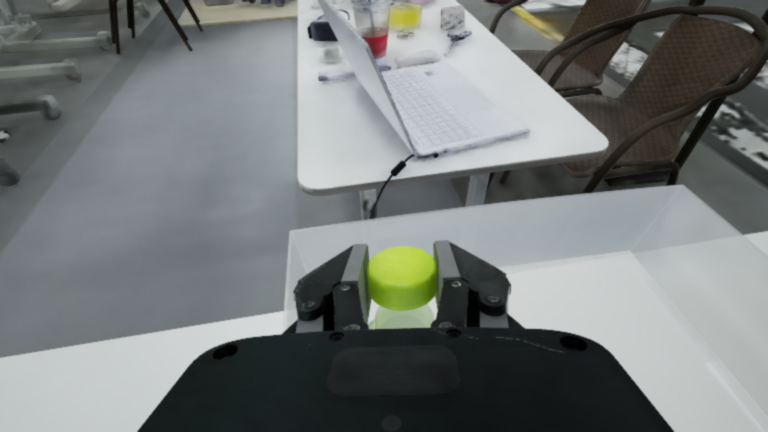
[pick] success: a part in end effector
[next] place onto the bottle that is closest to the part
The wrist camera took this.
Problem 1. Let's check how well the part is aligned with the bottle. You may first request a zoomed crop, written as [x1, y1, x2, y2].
[320, 190, 500, 370]
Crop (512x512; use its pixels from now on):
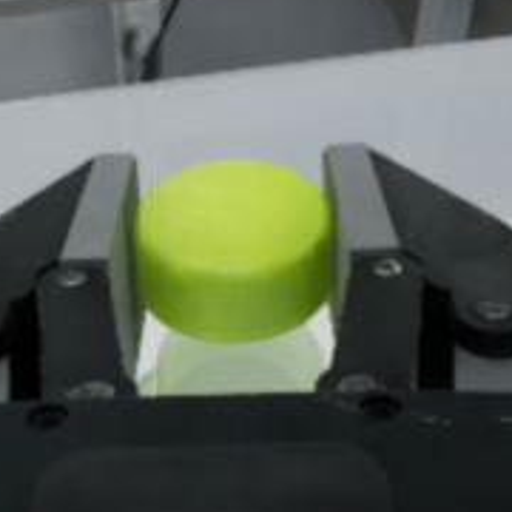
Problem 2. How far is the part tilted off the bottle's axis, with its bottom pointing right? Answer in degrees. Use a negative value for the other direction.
4
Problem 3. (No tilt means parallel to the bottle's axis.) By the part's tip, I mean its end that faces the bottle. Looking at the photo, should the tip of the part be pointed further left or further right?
It should be pointed further left.
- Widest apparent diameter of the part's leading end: 197 px
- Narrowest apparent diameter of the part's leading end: 125 px
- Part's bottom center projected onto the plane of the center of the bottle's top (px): (234, 304)
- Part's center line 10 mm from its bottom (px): (231, 222)
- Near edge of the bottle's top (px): (239, 448)
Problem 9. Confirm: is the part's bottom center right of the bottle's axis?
No
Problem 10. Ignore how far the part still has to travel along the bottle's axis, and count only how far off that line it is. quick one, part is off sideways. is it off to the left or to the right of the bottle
to the left
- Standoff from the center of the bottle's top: 8 mm
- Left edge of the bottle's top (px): (155, 363)
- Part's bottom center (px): (235, 275)
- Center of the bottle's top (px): (241, 367)
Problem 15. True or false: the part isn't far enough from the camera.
False
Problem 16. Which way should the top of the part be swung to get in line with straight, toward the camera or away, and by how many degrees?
Toward the camera, 15°
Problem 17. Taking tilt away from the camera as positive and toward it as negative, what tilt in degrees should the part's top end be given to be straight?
-15°
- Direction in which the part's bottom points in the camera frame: [0.07, 0.88, 0.47]
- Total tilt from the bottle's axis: 15°
